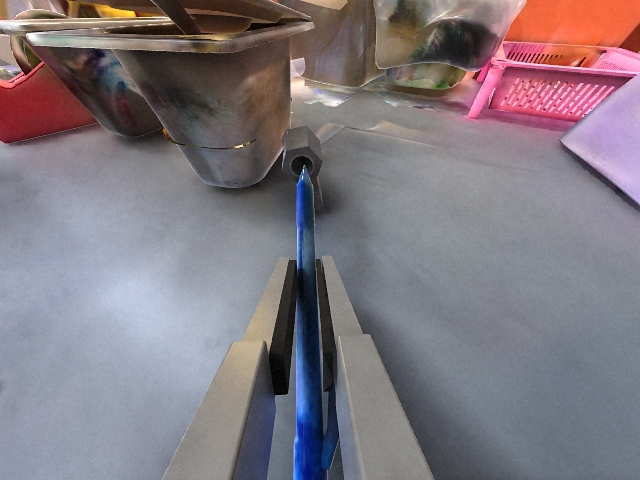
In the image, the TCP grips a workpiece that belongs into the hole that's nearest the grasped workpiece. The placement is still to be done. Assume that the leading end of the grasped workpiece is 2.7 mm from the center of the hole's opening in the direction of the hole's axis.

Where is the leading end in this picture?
(304, 165)

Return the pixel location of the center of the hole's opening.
(302, 166)

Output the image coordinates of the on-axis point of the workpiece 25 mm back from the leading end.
(305, 195)

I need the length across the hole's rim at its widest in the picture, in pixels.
22

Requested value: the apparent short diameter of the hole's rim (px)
20

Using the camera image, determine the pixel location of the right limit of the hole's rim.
(312, 166)

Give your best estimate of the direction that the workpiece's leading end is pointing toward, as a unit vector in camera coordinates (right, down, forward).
[-0.06, -0.87, 0.49]

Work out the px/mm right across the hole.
1.6

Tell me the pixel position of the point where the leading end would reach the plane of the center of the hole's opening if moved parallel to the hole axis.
(304, 163)

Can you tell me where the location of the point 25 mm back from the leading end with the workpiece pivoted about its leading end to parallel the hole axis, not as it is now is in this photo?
(305, 189)

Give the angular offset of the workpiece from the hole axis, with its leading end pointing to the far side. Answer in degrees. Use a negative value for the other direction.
-10.5

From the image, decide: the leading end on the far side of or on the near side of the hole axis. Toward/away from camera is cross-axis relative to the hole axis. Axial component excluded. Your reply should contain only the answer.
near side
